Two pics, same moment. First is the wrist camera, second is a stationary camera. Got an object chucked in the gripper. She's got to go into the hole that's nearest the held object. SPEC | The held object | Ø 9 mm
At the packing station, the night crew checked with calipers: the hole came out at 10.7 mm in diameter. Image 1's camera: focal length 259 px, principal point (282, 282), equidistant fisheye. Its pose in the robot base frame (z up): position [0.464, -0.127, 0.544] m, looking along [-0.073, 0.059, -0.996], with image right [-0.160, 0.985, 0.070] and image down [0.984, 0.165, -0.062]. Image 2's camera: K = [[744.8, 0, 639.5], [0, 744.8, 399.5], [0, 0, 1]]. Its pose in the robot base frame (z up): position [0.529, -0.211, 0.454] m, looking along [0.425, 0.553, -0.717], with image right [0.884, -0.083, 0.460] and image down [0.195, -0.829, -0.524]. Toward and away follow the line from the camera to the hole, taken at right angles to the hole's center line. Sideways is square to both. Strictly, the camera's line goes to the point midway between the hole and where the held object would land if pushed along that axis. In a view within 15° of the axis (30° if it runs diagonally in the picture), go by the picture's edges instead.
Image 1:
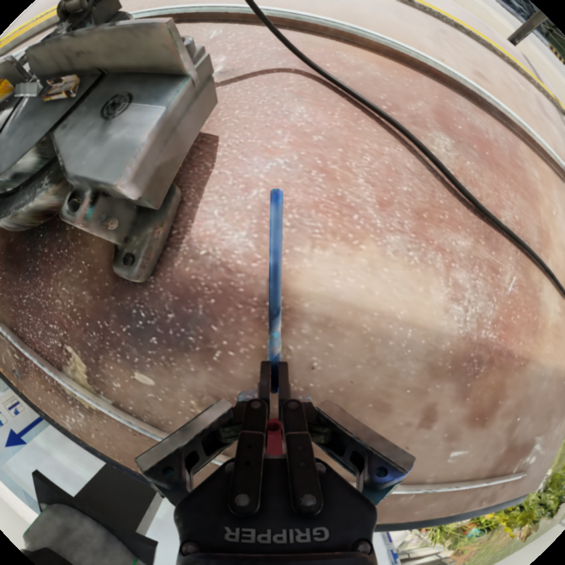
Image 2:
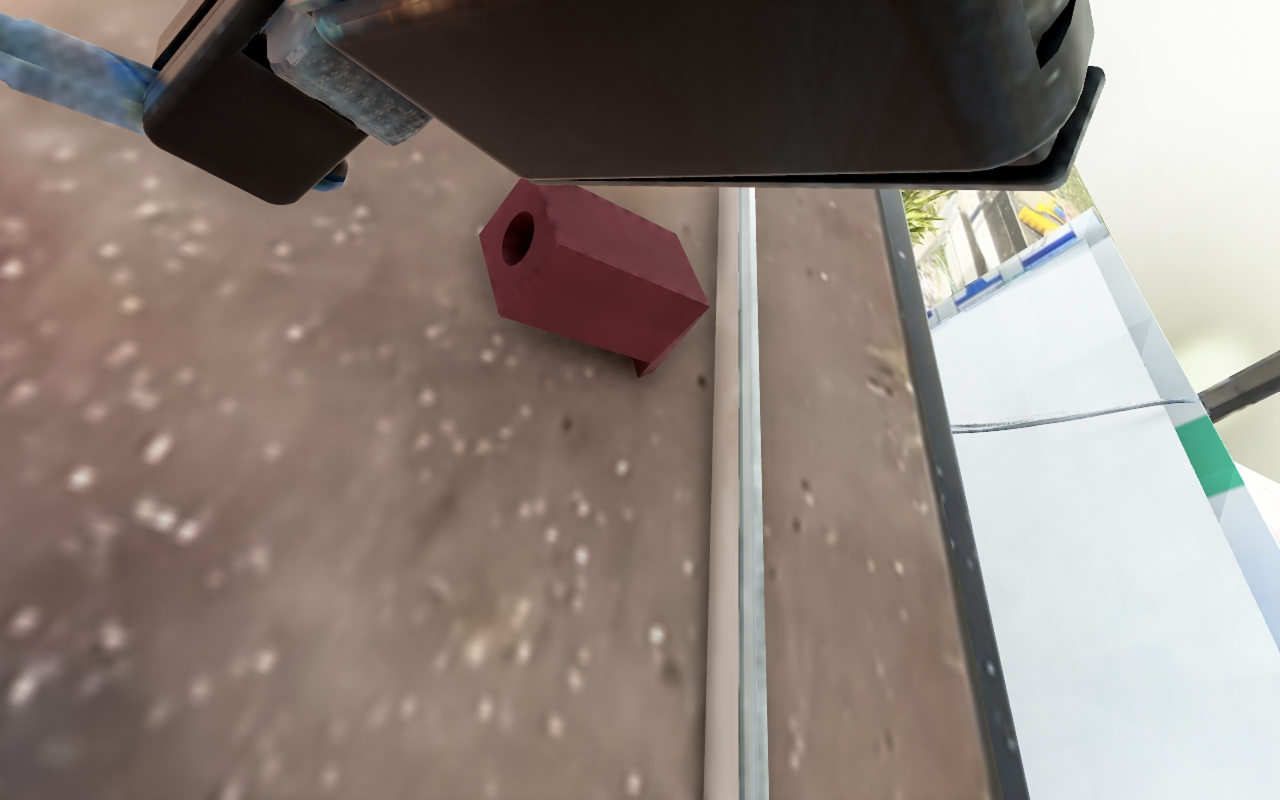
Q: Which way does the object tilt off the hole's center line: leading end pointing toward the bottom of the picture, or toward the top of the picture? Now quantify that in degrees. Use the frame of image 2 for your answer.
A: Up, 1 degree

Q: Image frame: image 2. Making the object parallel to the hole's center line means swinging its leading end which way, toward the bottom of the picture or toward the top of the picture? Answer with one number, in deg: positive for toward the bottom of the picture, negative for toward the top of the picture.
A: 1

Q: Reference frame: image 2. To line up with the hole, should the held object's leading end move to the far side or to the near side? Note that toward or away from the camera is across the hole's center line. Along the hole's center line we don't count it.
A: Near side

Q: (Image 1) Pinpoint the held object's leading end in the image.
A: (274, 392)

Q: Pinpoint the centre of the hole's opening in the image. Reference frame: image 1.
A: (273, 426)

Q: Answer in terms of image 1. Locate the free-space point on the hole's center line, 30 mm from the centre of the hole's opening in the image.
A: (273, 396)

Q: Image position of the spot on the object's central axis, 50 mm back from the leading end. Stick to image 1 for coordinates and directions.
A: (274, 328)

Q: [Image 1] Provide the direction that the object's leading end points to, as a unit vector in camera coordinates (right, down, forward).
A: [-0.02, 0.99, 0.16]

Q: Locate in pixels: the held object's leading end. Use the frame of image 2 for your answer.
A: (342, 174)

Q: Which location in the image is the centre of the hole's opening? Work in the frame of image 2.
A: (517, 238)

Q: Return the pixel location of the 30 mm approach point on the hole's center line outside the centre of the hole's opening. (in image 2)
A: (364, 176)

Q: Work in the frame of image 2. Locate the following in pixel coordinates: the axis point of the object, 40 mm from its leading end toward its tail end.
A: (28, 57)

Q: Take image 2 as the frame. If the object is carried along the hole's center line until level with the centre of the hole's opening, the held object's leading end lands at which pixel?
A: (511, 241)

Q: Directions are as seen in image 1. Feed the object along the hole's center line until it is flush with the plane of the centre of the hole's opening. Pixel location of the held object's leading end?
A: (273, 425)
